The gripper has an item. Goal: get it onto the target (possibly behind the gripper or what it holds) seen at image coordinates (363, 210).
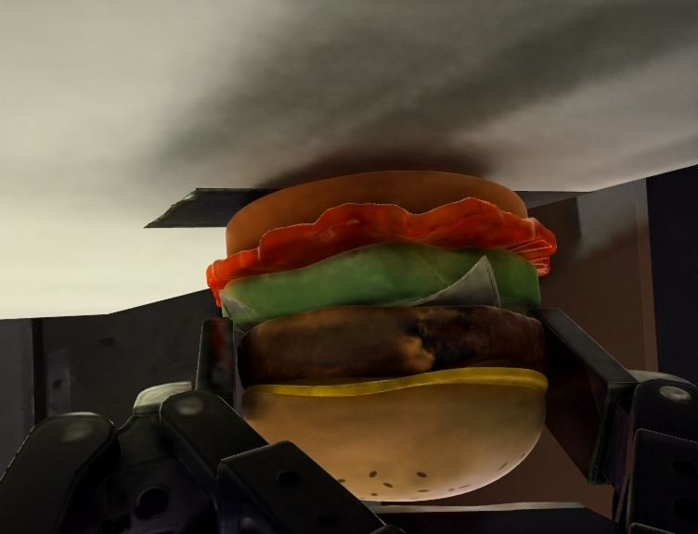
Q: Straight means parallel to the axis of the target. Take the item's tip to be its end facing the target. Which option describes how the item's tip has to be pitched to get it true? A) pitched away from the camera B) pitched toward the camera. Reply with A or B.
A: B

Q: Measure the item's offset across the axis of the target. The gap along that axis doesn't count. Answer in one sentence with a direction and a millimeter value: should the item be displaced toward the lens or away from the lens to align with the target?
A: It should be displaced 27.6 mm away from the lens.
